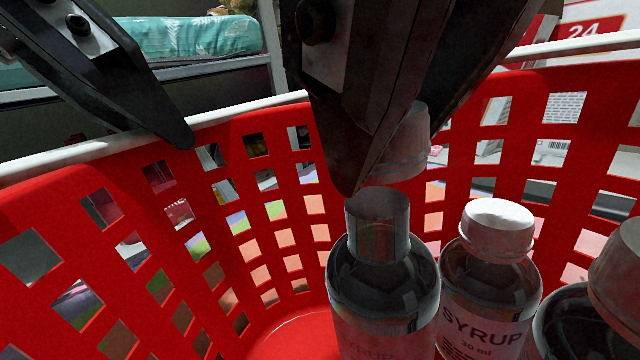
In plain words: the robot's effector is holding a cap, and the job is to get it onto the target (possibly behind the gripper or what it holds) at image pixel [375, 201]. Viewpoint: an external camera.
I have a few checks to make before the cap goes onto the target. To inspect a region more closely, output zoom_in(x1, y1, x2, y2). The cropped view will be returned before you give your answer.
zoom_in(290, 120, 440, 270)
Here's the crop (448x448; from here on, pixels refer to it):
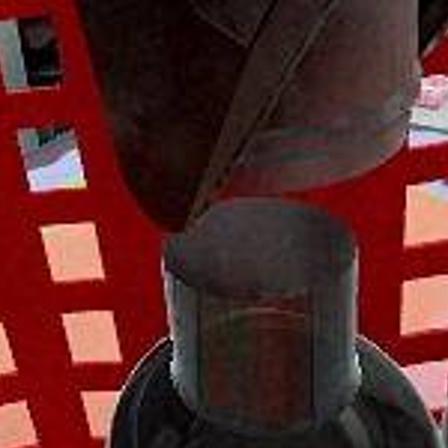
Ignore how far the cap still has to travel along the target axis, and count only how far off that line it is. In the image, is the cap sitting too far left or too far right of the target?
Right
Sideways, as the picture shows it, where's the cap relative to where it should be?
Too far right
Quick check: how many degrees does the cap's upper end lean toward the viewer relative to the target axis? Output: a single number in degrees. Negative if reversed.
1
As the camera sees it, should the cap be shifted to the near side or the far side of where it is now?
the near side
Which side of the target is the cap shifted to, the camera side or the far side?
The far side, 2.0 mm.
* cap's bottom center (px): [262, 130]
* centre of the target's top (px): [255, 242]
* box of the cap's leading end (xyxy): [128, 81, 409, 198]
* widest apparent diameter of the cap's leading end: 281 px
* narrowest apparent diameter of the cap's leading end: 116 px
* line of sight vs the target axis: 57°
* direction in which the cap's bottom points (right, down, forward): [0.16, 0.88, 0.45]
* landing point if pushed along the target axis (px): [266, 231]
